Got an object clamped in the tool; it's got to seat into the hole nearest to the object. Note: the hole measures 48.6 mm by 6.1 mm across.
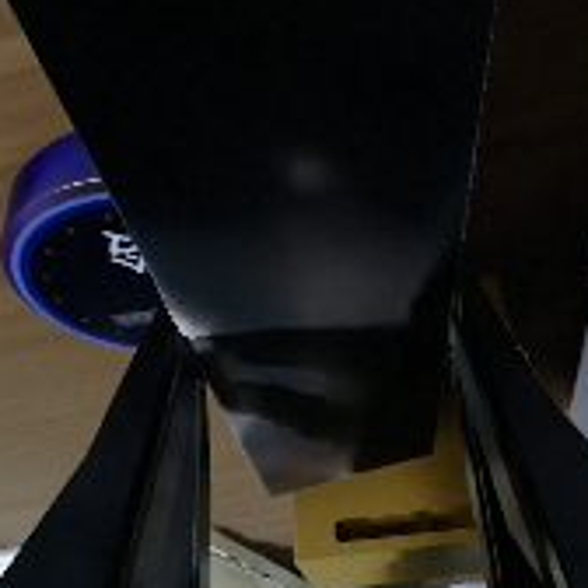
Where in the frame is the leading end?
[349, 468]
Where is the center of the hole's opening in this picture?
[423, 521]
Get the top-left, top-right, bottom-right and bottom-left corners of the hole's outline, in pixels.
[333, 520], [511, 499], [515, 522], [335, 543]
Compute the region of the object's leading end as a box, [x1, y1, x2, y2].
[263, 438, 435, 500]
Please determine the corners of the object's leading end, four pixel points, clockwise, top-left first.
[263, 482], [429, 438], [435, 455], [267, 500]
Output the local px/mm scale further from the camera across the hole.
3.7
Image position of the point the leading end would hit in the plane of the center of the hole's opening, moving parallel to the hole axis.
[353, 478]
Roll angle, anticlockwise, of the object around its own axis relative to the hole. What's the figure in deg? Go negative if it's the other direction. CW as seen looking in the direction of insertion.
9.7
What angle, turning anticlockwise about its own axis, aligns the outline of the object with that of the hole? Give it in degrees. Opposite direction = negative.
-9.7
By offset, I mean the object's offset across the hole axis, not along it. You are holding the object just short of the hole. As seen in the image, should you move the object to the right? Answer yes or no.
Yes
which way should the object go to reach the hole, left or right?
right
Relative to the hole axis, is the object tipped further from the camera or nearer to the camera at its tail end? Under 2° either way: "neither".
Nearer
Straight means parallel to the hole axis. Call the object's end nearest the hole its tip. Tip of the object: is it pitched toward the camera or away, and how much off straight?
Away, 5.2°
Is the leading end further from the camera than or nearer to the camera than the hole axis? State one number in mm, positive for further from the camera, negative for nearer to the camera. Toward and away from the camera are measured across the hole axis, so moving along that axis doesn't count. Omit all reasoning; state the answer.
18
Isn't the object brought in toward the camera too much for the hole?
No
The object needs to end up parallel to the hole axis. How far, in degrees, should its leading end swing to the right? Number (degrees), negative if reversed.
4.1
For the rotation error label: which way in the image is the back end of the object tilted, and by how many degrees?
Right, 4.1°
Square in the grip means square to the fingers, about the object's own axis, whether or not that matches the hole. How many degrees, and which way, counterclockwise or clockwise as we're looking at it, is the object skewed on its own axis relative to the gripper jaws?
9.8 degrees counterclockwise
